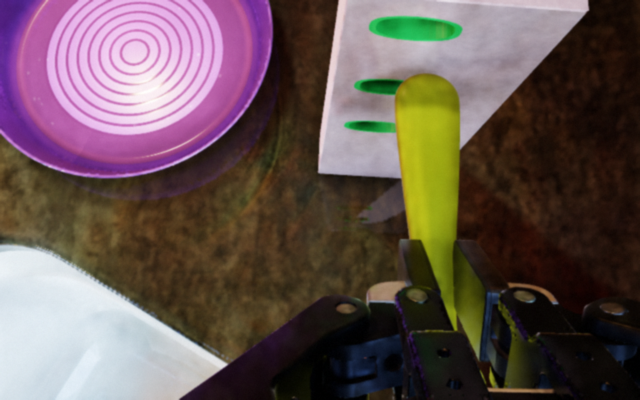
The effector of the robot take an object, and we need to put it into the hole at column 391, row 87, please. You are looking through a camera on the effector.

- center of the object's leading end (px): (425, 74)
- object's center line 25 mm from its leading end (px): (428, 142)
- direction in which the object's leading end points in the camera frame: [-0.01, -0.99, 0.14]
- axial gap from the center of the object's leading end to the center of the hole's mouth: 4.0 mm
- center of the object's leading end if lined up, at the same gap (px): (391, 96)
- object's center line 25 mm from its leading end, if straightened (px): (425, 139)
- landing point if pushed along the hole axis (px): (425, 63)

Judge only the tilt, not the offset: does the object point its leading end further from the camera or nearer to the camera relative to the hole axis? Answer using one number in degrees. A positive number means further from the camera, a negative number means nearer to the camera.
-7

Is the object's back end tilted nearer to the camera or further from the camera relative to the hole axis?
further

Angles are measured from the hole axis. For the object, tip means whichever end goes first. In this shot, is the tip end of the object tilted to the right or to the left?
It's tilted to the left.

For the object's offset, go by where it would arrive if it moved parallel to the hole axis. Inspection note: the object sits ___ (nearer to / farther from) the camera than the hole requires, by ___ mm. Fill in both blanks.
Nearer to, 17.1 mm

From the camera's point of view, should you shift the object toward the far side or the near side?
The far side
